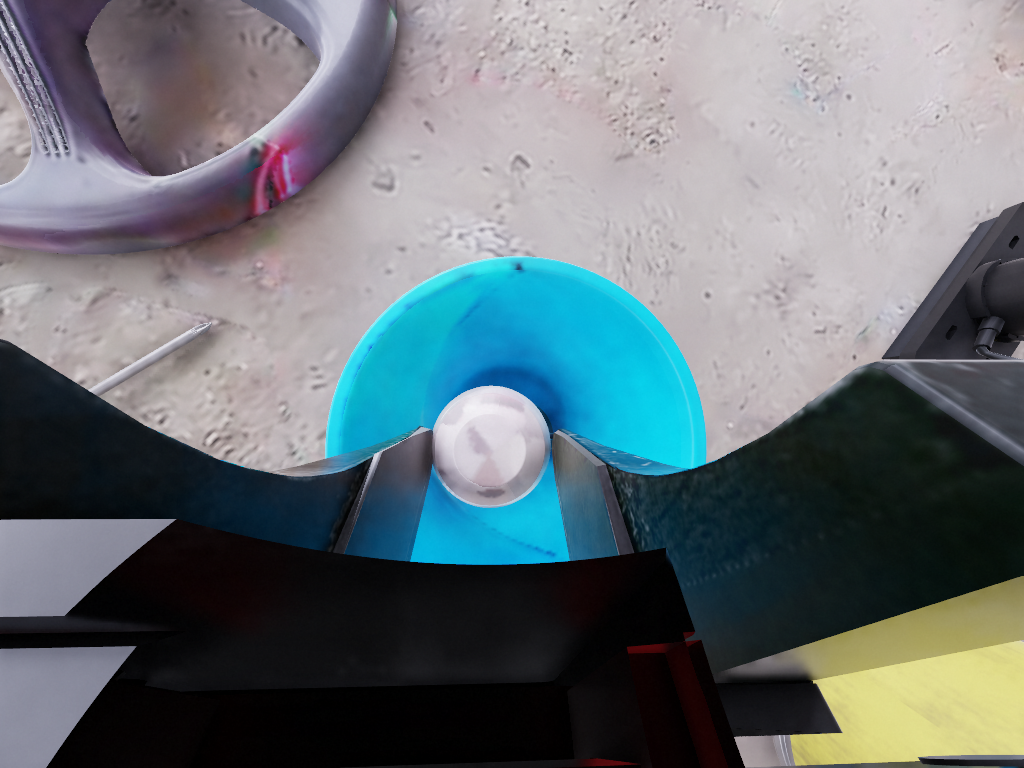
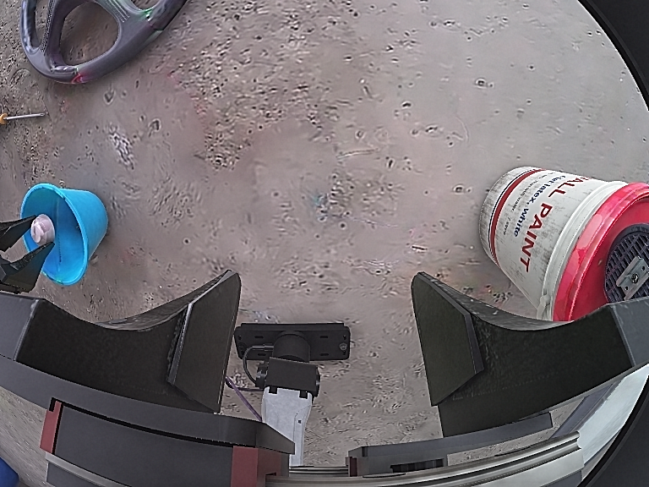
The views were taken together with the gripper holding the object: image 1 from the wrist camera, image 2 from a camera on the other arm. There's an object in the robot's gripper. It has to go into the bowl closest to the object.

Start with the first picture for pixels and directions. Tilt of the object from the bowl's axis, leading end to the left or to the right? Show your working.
Leading end at (491, 445)
20 mm back along its center line: (489, 449)
If it were straight, that would be at (493, 451)
The difference has a component of 3.6 px to the left
At about 2.74 px/mm, that's 3.6 / 2.74 = 1.3 mm
Its rear end leans asin(1.3 / 20) = 4° that way, so its leading end points to the right
=> Right
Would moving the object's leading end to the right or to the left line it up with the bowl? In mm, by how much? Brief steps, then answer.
Leading end at (491, 445), bowl at (523, 439)
Gap along the axis ≈ 12.9 mm
Pushed straight in, it lands at (489, 442)
Its miss has a component of 33.6 px to the left
Scale that way ≈ 2.12 px/mm
Offset = 33.6 / 2.12 = 15.8 mm
=> 15.8 mm right
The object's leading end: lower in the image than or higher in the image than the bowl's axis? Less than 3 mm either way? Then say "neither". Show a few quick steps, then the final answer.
Leading end at (491, 445), bowl at (523, 439)
Gap along the axis ≈ 12.9 mm
Pushed straight in, it lands at (489, 442)
Its miss has a component of 2.6 px toward the bottom of the picture
Scale that way ≈ 2.15 px/mm
Offset = 2.6 / 2.15 = 1.2 mm
=> neither
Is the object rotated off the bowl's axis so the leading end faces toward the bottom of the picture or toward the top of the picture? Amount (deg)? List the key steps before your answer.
Leading end at (491, 445)
20 mm back along its center line: (489, 449)
If it were straight, that would be at (493, 451)
The difference has a component of 2.4 px toward the top of the picture
At about 2.77 px/mm, that's 2.4 / 2.77 = 0.9 mm
Its rear end leans asin(0.9 / 20) = 3° that way, so its leading end points toward the bottom of the picture
=> 3° down
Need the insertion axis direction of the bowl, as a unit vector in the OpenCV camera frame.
[-0.11, 0.07, 0.99]
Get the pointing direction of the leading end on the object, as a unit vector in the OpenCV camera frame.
[-0.04, 0.12, 0.99]
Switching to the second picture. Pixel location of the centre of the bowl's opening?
(56, 233)
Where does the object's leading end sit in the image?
(45, 230)
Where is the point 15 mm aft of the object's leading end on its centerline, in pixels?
(38, 232)
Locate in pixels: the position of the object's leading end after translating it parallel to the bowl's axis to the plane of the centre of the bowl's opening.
(50, 227)
